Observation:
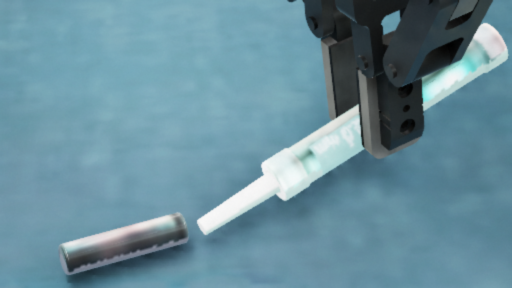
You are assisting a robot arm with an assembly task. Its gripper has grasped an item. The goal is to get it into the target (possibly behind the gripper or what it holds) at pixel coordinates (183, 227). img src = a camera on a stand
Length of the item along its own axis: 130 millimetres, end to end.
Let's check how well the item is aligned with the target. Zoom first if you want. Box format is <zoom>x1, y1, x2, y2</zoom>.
<zoom>130, 148, 270, 288</zoom>
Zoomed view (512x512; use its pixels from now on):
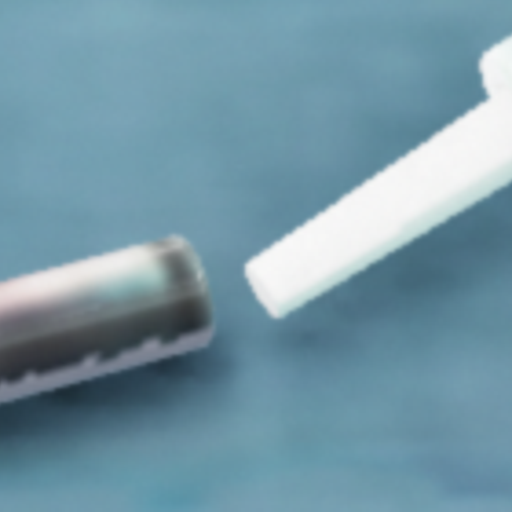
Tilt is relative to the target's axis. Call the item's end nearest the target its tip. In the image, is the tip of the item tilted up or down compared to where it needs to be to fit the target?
down
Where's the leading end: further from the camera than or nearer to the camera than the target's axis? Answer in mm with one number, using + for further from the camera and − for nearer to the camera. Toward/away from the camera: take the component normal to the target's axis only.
-2.8
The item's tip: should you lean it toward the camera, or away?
toward
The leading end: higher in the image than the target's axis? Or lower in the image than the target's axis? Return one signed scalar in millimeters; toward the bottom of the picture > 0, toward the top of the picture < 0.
1.9
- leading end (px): (261, 291)
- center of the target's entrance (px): (195, 289)
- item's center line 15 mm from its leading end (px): (390, 209)
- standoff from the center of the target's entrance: 5.5 mm
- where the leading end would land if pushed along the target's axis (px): (208, 306)
